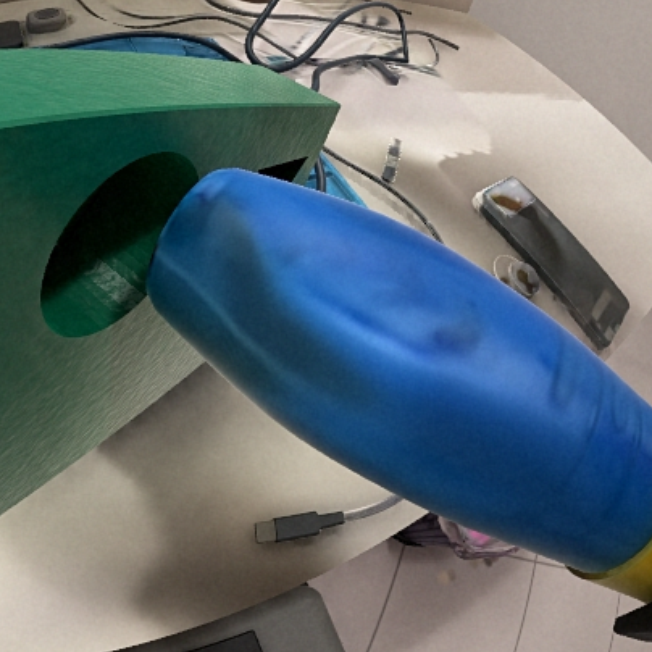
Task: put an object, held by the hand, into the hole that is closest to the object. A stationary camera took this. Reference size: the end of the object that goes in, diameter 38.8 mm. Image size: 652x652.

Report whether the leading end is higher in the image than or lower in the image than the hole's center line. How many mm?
Higher, 9 mm
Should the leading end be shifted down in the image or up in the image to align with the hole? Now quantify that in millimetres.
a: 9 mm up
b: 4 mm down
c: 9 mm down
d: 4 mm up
c
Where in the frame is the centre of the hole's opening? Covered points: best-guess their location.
(128,251)
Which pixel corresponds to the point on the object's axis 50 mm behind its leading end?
(426,375)
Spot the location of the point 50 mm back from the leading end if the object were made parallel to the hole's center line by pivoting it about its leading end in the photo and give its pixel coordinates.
(416,395)
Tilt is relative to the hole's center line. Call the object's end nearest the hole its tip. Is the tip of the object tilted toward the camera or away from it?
toward
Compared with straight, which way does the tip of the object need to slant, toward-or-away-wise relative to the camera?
Away from the camera
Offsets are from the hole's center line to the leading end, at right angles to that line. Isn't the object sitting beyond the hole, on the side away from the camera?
Yes
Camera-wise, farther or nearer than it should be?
Farther
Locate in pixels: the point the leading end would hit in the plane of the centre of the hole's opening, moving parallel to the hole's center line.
(167,219)
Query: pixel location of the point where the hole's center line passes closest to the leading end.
(150,268)
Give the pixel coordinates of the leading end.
(189,234)
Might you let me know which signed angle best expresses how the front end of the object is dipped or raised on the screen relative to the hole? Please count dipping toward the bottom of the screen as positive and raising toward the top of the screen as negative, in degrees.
+4°
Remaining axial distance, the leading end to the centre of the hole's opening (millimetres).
6 mm
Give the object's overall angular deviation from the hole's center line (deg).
5°
